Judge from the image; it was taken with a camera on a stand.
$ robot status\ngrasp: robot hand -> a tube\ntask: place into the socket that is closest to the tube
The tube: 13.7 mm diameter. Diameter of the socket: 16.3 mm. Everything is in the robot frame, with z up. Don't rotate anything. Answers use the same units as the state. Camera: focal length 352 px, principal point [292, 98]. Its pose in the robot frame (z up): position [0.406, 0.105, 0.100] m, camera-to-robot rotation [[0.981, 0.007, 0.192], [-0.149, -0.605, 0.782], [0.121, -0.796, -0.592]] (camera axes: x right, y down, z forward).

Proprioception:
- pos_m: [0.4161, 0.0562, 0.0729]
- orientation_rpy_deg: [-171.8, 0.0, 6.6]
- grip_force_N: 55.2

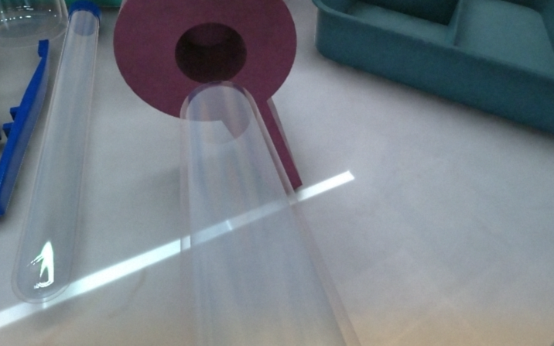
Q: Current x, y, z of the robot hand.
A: [0.4161, 0.0562, 0.0729]
